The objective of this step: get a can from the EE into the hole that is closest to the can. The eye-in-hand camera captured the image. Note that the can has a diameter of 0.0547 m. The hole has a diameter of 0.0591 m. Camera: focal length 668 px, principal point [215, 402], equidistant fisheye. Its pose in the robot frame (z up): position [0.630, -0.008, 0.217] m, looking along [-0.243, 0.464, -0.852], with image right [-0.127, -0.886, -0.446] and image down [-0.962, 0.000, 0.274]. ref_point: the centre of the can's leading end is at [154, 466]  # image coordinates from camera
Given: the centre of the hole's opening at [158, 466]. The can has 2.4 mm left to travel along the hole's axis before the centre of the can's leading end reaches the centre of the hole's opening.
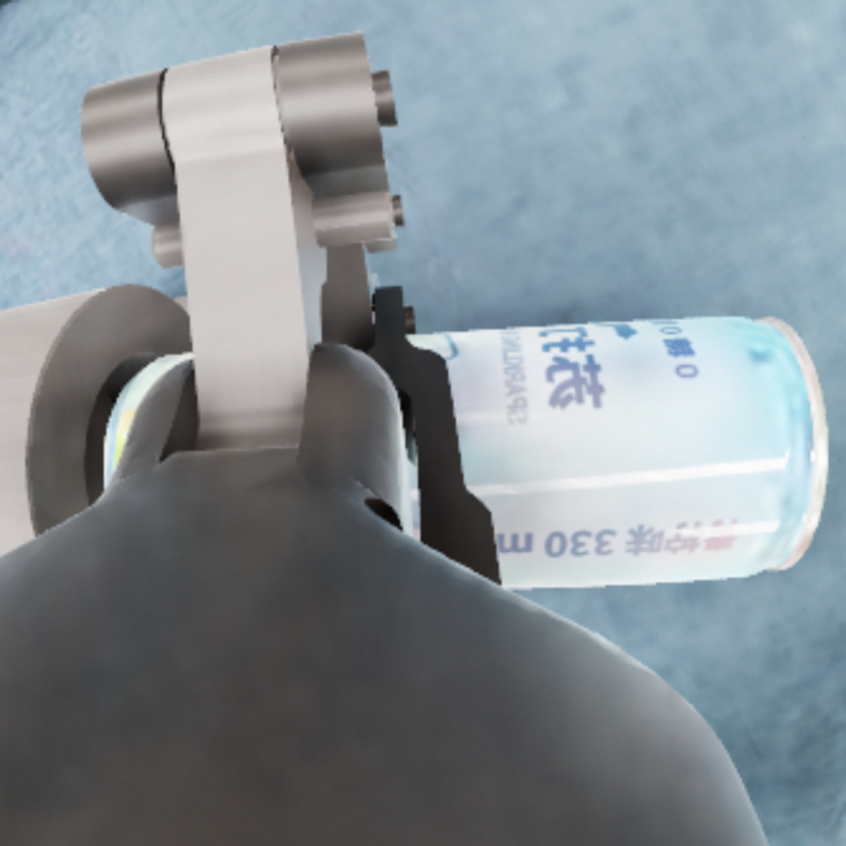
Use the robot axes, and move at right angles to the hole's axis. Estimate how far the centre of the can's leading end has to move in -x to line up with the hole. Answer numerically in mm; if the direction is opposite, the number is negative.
2
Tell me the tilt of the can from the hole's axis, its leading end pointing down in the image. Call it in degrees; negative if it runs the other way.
-1
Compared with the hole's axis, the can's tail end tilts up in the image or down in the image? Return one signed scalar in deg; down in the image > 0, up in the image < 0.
1
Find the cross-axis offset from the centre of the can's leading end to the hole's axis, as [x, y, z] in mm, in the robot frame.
[-1.7, -0.1, -4.8]
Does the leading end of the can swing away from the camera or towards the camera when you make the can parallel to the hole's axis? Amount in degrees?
away, 5°
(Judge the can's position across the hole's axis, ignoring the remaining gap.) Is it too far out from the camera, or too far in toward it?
Too far in toward the camera, 5 mm.
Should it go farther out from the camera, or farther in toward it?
Farther out from the camera, 5 mm.
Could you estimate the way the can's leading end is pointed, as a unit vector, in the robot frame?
[-0.03, 1.00, 0.08]
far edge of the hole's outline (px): [213, 465]
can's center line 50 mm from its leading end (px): [353, 463]
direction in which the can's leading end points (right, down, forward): [-0.91, 0.05, 0.40]
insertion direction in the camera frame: [-0.87, 0.07, 0.48]
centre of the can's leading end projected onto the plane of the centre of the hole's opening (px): [146, 467]
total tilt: 5°
